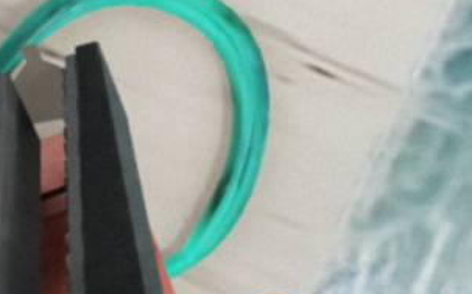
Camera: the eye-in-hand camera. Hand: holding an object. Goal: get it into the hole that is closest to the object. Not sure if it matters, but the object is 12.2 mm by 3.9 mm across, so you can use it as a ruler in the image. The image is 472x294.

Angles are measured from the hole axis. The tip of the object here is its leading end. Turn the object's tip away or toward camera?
toward
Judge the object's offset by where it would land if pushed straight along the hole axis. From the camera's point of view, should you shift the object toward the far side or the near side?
The far side
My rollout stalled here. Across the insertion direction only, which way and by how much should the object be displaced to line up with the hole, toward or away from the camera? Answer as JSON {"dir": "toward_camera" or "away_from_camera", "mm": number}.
{"dir": "away_from_camera", "mm": 2.0}
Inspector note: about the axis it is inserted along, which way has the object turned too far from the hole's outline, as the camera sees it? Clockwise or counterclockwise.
clockwise
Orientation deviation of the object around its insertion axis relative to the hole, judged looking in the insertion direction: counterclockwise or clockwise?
clockwise
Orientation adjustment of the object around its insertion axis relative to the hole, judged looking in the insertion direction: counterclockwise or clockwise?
counterclockwise
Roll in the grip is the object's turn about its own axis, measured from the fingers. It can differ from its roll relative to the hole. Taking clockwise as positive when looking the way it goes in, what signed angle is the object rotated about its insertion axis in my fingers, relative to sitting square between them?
6°
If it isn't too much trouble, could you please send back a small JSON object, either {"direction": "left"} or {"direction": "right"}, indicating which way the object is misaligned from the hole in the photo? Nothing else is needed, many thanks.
{"direction": "right"}
